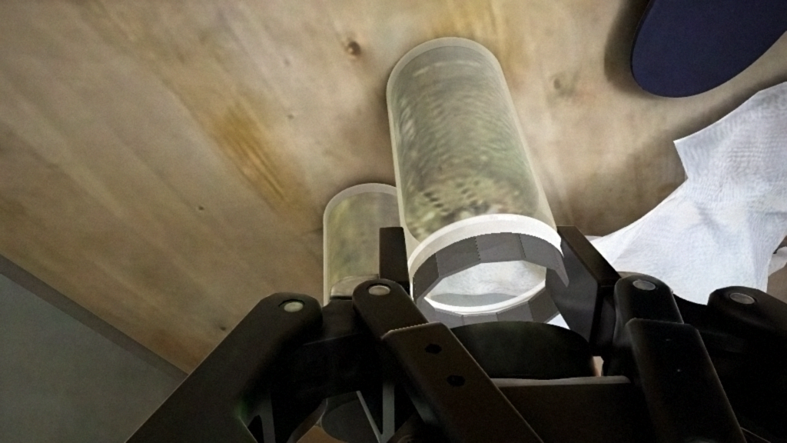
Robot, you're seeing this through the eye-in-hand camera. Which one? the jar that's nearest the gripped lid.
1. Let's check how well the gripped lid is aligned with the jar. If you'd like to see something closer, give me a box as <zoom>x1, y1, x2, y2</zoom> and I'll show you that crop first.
<zoom>300, 133, 610, 443</zoom>
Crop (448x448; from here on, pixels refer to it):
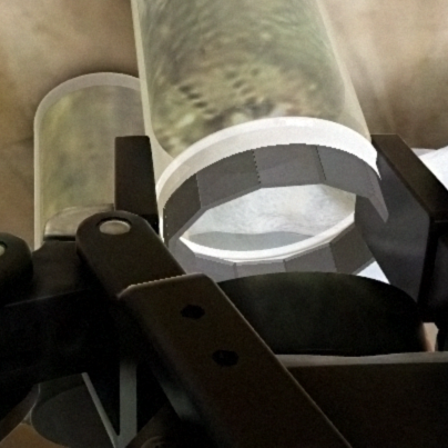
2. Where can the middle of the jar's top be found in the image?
(278, 249)
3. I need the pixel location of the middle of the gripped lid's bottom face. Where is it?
(276, 330)
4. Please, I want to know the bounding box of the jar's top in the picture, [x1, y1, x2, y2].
[167, 180, 391, 306]
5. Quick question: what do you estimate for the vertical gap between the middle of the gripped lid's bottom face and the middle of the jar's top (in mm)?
16.5 mm
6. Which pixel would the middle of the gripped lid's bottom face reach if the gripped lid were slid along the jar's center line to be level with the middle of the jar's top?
(259, 253)
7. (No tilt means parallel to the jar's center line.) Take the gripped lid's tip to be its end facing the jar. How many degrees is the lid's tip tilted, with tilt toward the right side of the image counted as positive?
5°
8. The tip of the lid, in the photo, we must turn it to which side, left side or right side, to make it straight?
left
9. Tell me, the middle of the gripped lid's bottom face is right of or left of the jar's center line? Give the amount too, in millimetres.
Left, 3.8 mm
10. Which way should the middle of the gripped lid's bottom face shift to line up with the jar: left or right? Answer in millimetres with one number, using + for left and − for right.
-3.8
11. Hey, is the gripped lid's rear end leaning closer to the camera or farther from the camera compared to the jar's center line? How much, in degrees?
Farther, 5°
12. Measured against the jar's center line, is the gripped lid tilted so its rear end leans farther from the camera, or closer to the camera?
Farther
